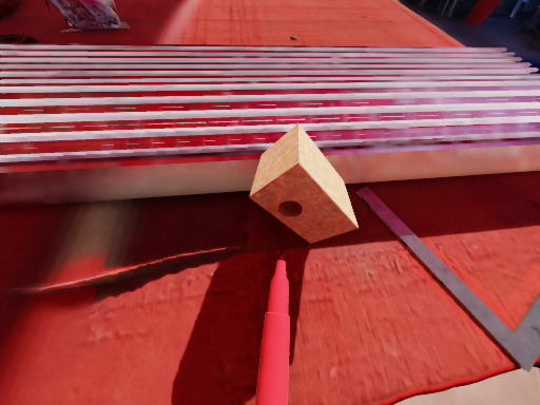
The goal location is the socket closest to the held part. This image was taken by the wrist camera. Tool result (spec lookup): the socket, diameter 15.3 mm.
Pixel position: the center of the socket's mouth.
(290, 209)

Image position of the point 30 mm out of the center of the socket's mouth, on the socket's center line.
(288, 254)

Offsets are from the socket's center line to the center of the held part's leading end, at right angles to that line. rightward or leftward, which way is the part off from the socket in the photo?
leftward

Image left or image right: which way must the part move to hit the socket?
Image right

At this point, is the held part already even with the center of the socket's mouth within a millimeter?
No

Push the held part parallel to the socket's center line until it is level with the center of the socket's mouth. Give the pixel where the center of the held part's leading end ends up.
(284, 216)

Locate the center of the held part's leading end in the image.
(282, 247)

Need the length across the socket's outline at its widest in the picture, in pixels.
25

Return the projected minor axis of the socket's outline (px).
16

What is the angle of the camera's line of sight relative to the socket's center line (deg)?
48.5

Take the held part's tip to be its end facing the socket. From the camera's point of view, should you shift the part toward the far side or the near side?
The near side

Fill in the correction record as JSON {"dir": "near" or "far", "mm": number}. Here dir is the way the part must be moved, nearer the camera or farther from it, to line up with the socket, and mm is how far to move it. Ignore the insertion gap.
{"dir": "near", "mm": 7.3}

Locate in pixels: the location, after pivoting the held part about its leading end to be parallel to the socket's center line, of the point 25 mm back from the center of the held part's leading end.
(278, 297)

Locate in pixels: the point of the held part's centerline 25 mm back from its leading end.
(278, 298)

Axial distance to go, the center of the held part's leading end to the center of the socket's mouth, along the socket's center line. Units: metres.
0.0223 m

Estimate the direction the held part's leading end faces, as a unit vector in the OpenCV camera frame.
[0.11, -0.78, 0.62]

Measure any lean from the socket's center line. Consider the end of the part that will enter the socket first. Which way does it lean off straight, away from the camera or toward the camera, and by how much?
Toward the camera, 5.2°

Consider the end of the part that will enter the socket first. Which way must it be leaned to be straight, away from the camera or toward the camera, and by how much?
Away from the camera, 5.2°
